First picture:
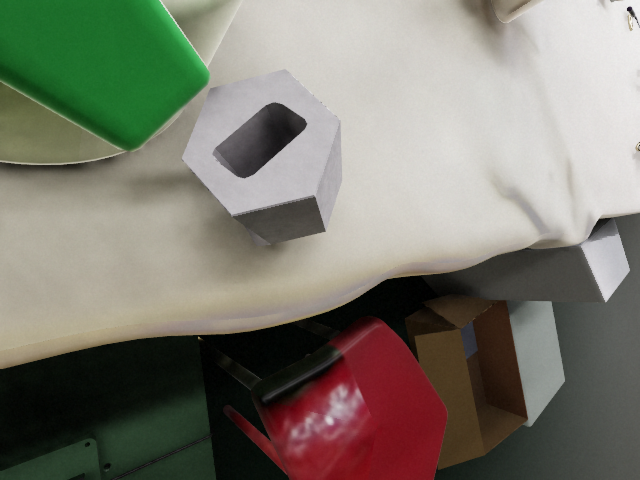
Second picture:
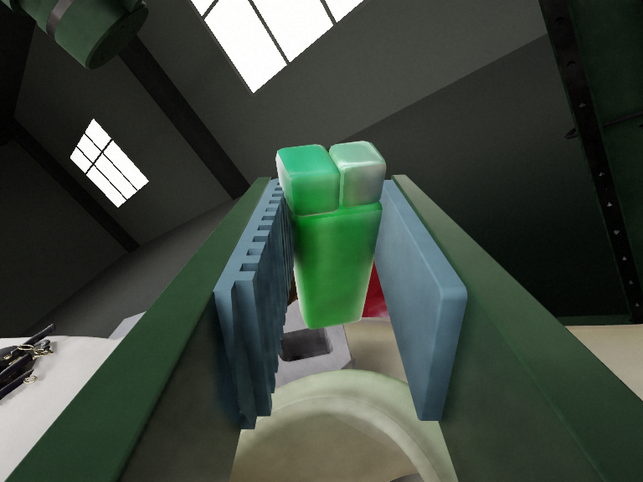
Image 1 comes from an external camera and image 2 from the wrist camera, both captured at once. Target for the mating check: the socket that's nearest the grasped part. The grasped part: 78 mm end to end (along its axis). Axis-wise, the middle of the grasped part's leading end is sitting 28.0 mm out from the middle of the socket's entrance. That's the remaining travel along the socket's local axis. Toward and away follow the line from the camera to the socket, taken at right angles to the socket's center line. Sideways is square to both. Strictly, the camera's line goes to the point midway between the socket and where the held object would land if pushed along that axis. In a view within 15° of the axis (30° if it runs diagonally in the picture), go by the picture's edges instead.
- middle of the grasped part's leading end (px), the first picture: [158, 105]
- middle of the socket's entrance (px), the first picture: [259, 138]
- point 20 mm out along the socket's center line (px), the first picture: [233, 91]
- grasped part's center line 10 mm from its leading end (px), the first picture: [115, 68]
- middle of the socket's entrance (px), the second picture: [303, 343]
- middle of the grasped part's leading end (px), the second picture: [330, 315]
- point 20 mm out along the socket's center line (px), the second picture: [297, 327]
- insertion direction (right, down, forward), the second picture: [0.07, 0.59, 0.81]
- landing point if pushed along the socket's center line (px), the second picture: [333, 340]
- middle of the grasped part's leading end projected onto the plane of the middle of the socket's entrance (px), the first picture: [219, 168]
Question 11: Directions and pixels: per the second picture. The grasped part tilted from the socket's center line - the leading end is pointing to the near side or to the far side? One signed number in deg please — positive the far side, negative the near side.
1.2
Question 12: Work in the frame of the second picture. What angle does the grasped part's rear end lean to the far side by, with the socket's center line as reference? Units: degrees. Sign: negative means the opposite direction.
-1.2
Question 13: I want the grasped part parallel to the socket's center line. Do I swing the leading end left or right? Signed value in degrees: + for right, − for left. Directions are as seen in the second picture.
3.9
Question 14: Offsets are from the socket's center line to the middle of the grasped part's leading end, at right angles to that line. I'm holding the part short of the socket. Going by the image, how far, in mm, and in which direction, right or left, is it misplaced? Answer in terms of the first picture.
13.6 mm, left
